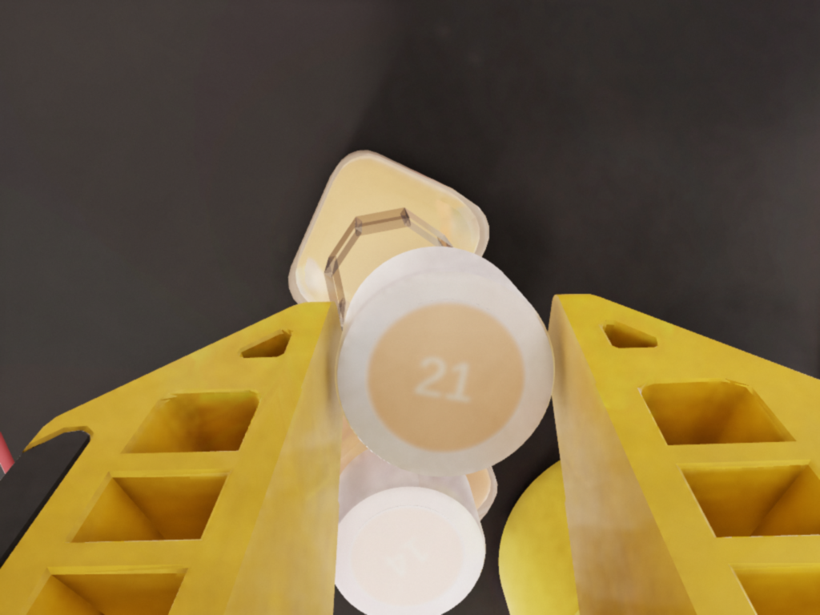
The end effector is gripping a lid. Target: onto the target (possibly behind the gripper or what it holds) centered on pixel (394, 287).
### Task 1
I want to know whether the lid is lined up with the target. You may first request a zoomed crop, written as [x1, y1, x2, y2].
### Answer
[200, 120, 580, 500]
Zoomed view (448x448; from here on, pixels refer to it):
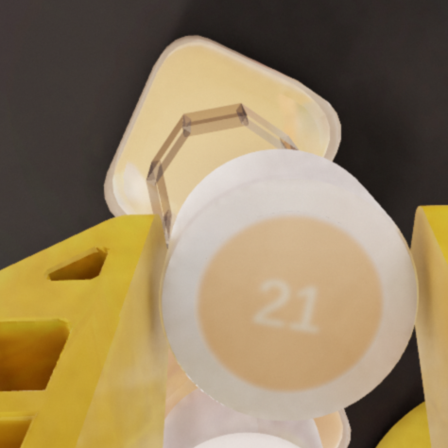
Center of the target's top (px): (229,197)
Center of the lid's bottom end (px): (278,257)
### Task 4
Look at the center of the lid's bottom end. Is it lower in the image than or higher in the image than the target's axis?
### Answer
Lower
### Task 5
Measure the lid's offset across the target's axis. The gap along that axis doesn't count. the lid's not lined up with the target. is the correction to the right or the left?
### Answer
to the left
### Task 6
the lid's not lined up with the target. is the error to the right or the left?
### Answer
to the right
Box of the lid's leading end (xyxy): [169, 149, 386, 358]
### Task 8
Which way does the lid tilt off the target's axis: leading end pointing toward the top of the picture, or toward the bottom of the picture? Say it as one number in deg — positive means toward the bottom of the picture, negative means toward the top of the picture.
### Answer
1
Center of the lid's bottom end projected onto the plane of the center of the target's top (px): (272,238)
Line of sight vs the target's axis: 13°
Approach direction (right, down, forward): [-0.06, -0.25, 0.97]
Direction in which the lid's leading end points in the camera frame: [-0.03, -0.23, 0.97]
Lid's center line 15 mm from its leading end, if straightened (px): (291,296)
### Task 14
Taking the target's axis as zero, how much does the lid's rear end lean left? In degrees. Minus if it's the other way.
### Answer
2
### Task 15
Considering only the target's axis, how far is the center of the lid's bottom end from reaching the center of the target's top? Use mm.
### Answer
Hard to tell when looking along the axis: roughly 6 to 19 mm. A look from the side would settle it.
